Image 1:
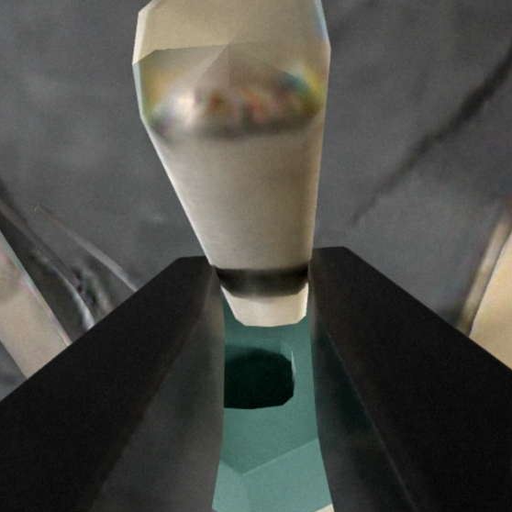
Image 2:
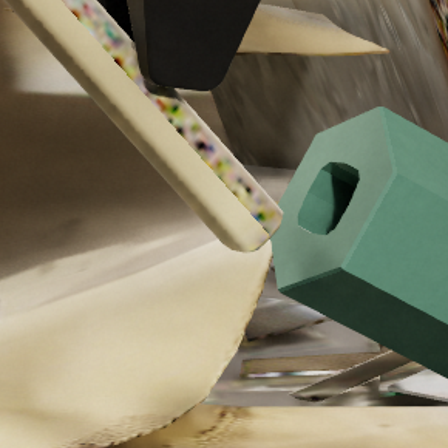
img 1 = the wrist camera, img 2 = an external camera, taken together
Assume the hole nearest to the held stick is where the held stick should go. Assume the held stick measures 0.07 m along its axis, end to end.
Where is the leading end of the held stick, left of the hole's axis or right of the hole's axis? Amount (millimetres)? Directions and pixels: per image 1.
right, 4.0 mm
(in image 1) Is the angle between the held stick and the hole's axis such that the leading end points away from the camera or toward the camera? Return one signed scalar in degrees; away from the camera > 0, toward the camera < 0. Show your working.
If it were straight, the held stick would be seen about 30° from end-on
It's seen about 11° from end-on
Its rear end leans 30 - 11 = 19° toward the camera, so its leading end points away from the camera
=> 19
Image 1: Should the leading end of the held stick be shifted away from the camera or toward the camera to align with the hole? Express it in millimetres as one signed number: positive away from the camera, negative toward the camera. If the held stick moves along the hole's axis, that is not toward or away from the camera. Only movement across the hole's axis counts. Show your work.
Image 1: leading end at [270, 297], hole at [250, 372]
Image 2: leading end at [258, 234], hole at [327, 198]
Let g be the gap along the axis, d the offset away from image 1's camera, and s the offset to the right in image 1
s ≈ 4.0 mm
In image 1 it looks 10.4 mm out along the axis: 0.41 g + 0.91 d - 0.04 s = 10.4
In image 2 it looks 6.3 mm out along the axis: 0.88 g - 0.08 d + 0.46 s = 6.3
Solving: g = 5.9 mm, d = 9.0 mm
=> -9.0
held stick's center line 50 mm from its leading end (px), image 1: [250, 178]
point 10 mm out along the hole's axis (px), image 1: [245, 342]
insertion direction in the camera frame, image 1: [0.10, 0.46, 0.88]
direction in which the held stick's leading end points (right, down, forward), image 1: [0.10, 0.14, 0.98]
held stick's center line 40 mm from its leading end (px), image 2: [86, 41]
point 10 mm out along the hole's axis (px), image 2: [273, 168]
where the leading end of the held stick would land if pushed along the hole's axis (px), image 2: [289, 251]
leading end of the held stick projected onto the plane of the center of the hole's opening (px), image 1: [271, 316]
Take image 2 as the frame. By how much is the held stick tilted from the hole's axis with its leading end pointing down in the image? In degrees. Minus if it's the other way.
19
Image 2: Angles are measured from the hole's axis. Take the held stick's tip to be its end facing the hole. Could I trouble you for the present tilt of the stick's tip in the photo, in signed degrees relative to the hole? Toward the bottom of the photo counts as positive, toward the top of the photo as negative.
+19°
